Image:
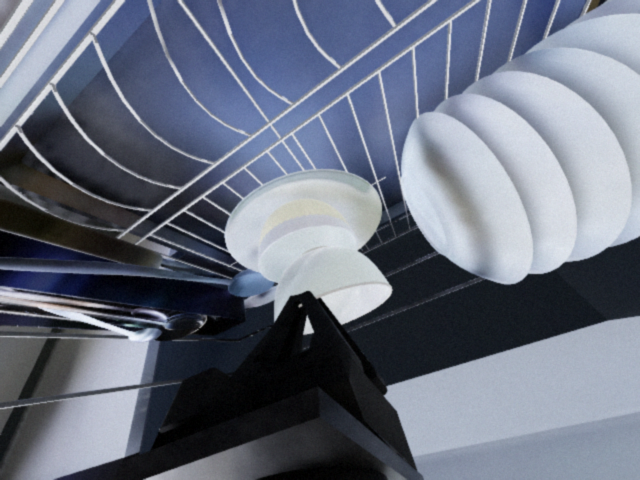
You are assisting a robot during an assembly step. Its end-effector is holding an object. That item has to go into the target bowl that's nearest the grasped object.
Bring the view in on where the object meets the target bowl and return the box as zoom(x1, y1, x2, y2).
zoom(210, 170, 410, 370)
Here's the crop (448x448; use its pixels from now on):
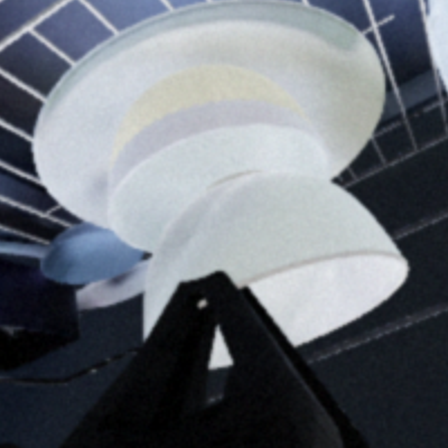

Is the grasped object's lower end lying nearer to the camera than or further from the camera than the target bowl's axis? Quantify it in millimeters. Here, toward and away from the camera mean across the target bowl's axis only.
Can't tell exactly from this view: probably between 6.0 mm nearer and 4.0 mm further. A closer look or another angle would help.

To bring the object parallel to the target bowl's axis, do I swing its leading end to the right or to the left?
right
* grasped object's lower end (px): [240, 199]
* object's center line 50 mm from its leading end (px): [272, 293]
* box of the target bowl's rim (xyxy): [113, 127, 327, 250]
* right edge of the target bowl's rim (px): [328, 169]
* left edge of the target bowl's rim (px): [119, 230]
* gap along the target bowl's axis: 2.2 mm
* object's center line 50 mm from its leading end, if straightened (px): [269, 294]
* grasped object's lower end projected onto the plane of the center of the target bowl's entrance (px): [239, 195]
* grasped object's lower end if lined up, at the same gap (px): [226, 202]
